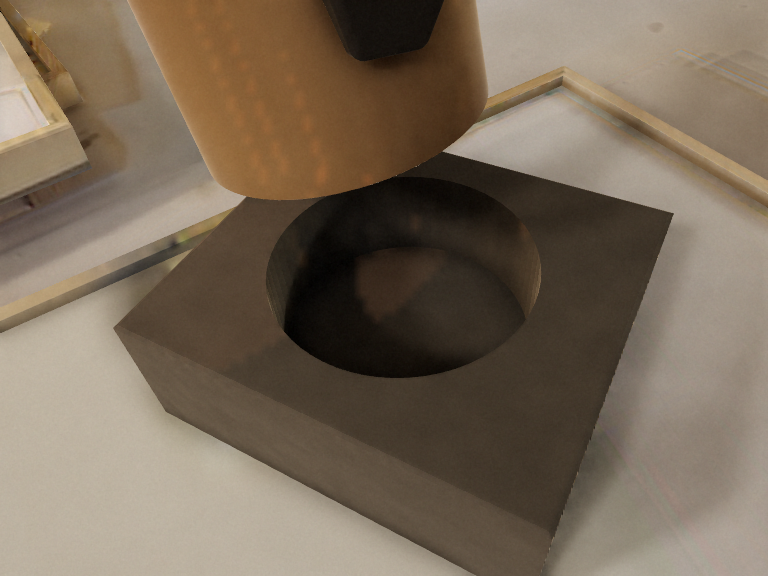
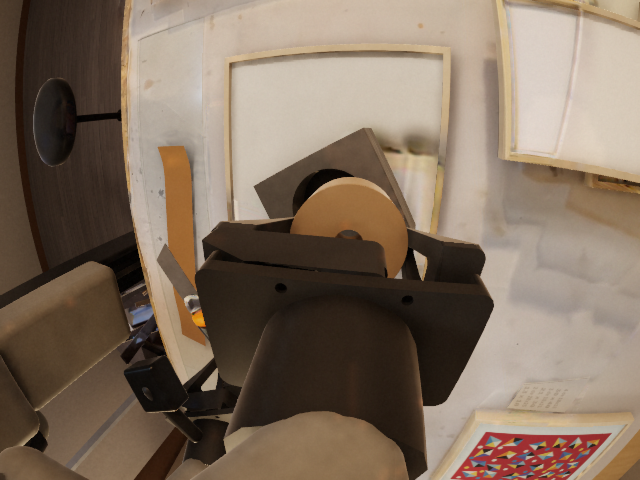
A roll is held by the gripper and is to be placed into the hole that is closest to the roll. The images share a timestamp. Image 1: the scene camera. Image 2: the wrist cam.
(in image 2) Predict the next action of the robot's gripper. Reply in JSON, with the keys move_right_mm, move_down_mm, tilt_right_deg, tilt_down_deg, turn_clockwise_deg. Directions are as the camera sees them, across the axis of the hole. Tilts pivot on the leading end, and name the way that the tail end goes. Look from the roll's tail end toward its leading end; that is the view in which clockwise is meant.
{"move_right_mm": -22.3, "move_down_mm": -0.8, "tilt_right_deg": -12, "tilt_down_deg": 4, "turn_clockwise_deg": 0}
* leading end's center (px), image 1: (345, 119)
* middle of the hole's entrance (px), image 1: (401, 263)
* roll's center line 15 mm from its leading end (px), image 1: (327, 59)
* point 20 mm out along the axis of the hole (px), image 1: (397, 203)
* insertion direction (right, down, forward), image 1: [0.07, 0.66, 0.75]
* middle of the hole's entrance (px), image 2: (331, 210)
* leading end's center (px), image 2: (349, 224)
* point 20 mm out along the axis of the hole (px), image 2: (324, 217)
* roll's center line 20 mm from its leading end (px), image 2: (349, 231)
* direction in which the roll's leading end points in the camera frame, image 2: [0.11, -0.28, 0.95]
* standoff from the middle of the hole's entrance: 30.4 mm
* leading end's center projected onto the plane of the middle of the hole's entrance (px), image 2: (358, 214)
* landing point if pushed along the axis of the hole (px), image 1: (358, 215)
